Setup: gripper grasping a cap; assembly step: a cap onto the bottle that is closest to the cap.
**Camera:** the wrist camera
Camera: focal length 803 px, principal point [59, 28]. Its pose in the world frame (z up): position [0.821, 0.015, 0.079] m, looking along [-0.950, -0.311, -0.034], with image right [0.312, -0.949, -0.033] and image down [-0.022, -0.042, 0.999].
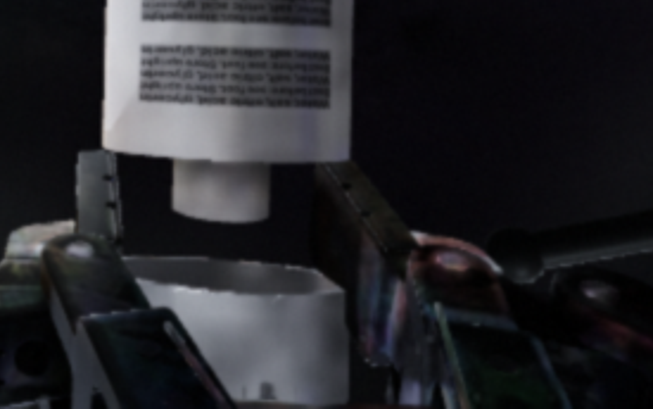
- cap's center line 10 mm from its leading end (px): [218, 327]

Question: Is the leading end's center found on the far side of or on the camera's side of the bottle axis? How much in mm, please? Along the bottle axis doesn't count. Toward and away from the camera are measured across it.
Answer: Can't tell exactly from this view: somewhere between 4.0 mm to the camera's side and 6.0 mm to the far side. A closer look or another angle would help.

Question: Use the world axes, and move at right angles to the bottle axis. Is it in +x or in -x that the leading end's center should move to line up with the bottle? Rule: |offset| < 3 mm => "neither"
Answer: neither
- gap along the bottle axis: 11.2 mm

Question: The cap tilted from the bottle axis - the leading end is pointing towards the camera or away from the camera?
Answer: away

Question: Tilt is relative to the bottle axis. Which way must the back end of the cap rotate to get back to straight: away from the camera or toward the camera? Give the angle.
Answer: Away from the camera, 3°

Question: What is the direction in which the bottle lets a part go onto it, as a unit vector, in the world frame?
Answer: [0.00, 0.00, -1.00]

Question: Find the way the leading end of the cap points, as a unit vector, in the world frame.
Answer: [-0.04, -0.04, -1.00]
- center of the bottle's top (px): [220, 212]
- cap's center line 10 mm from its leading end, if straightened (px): [219, 326]
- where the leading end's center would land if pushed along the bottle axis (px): [222, 212]
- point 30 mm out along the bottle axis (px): [216, 371]
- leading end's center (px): [220, 272]

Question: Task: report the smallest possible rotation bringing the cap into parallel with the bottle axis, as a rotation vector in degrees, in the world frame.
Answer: [2, -2, 0]
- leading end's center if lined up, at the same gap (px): [218, 271]
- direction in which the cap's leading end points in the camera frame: [0.05, -0.99, 0.09]
